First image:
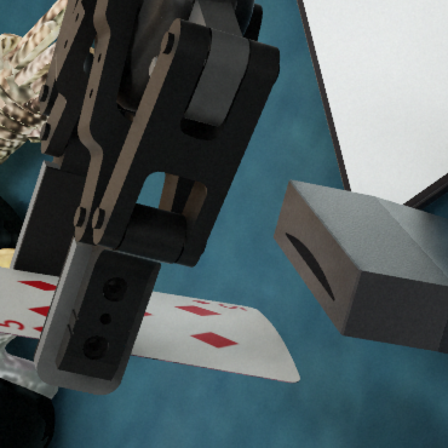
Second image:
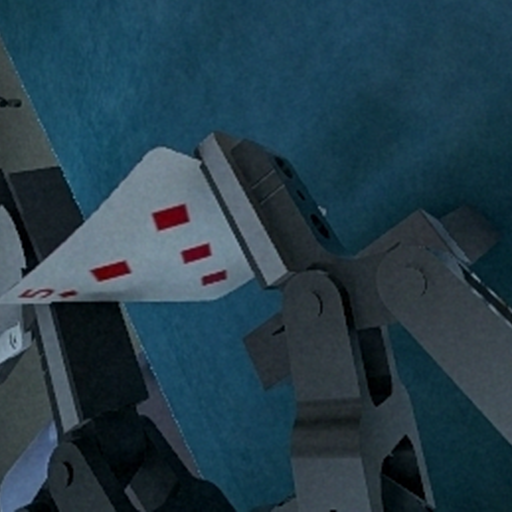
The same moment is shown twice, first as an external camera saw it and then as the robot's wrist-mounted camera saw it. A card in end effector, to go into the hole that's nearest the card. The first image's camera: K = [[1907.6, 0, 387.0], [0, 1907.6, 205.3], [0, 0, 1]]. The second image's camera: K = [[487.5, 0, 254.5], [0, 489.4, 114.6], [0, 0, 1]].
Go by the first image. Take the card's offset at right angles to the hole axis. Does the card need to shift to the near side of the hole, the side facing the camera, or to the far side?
far
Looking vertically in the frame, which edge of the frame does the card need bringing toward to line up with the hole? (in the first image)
The top edge
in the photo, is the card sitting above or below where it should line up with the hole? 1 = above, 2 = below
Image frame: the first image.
2
